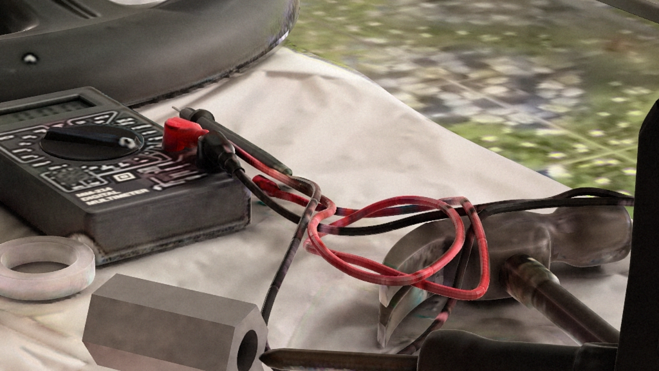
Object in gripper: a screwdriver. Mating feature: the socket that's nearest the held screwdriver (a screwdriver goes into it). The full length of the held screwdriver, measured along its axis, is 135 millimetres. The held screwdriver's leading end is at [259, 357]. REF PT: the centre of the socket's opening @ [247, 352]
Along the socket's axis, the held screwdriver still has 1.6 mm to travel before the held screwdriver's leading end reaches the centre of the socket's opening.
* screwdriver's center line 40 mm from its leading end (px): [392, 367]
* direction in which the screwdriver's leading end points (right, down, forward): [-0.89, -0.02, 0.45]
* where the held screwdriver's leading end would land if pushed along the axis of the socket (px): [254, 356]

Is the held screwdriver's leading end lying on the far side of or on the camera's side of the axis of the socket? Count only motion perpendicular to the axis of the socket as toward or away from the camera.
far side

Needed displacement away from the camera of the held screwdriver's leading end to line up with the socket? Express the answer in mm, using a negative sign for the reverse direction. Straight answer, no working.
-6

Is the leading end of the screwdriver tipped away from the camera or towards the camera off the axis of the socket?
away

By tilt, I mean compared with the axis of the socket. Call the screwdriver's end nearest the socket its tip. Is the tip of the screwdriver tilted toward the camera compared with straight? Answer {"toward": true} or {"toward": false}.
{"toward": false}

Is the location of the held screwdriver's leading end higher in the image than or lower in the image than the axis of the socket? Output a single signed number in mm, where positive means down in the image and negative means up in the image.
1

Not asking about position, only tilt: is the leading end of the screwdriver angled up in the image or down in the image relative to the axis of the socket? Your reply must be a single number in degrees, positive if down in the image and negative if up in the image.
8

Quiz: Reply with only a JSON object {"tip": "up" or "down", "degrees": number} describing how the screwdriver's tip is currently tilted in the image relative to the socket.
{"tip": "down", "degrees": 8}
